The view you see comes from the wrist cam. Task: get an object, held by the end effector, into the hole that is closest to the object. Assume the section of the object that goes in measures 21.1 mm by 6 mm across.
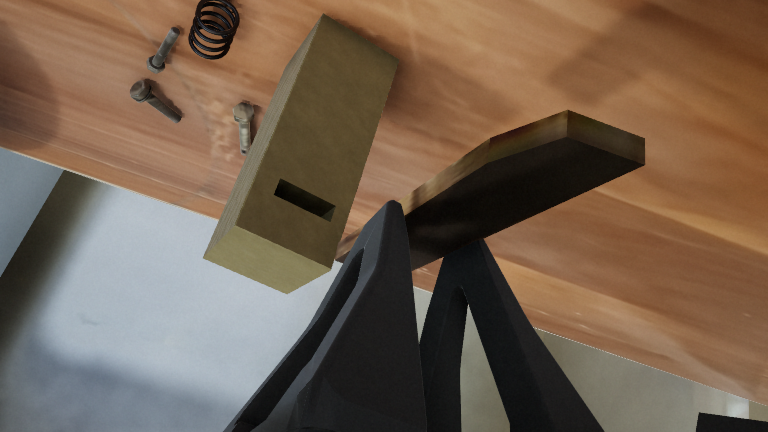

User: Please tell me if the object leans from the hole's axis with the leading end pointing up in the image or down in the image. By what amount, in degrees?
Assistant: 1 degree down
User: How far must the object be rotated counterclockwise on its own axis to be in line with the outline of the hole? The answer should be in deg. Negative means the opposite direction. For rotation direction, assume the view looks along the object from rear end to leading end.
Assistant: -6
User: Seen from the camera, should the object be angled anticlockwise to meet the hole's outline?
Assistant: No
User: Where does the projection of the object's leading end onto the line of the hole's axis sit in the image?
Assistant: (326, 182)
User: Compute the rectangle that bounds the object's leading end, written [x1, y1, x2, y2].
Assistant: [333, 243, 394, 280]
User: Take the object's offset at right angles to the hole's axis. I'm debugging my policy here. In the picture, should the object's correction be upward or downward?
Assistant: Upward
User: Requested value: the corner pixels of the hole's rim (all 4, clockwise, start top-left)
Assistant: (280, 178), (336, 205), (330, 222), (273, 194)
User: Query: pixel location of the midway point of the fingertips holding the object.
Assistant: (423, 228)
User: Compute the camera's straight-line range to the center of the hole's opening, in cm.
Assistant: 21.5 cm
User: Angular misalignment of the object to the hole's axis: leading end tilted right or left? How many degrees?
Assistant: 1 degree right
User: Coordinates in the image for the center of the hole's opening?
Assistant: (305, 200)
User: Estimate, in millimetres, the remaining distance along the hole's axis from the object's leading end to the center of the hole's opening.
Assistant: 17.7 mm
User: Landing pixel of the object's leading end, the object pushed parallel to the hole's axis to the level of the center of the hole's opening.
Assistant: (341, 274)
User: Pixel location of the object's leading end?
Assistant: (364, 262)
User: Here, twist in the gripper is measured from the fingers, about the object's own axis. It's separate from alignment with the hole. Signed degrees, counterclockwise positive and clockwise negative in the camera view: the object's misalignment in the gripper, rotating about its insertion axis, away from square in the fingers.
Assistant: 6°
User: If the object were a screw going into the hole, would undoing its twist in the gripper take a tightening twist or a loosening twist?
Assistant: It would take a tightening twist of 6 degrees.
